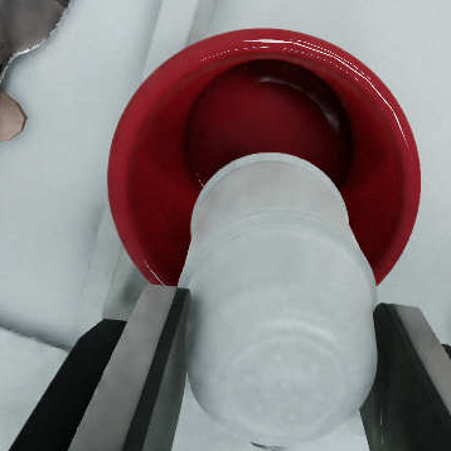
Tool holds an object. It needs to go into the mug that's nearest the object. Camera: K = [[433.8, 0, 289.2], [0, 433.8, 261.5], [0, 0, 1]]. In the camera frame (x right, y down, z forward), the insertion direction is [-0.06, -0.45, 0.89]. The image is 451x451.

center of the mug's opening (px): (265, 204)
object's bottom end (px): (270, 231)
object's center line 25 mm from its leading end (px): (273, 264)
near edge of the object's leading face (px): (268, 152)
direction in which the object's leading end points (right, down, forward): [-0.07, -0.39, 0.92]
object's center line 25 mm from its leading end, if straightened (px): (272, 270)
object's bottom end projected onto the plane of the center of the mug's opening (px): (270, 227)

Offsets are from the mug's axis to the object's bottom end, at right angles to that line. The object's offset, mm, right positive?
1 mm

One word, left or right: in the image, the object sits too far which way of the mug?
right

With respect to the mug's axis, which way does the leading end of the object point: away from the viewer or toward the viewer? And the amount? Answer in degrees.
3.8 degrees away

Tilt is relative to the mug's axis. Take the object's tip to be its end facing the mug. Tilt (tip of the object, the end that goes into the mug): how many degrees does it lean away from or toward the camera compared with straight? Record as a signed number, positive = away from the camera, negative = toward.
3.8°

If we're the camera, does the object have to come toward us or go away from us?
toward us

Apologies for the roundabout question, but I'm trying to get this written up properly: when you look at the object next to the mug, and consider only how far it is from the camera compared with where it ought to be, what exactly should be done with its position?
Move it closer to the camera

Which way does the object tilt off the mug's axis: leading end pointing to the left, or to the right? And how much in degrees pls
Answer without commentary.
0.9 degrees left

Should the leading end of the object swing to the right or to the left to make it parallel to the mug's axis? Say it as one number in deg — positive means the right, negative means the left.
0.9
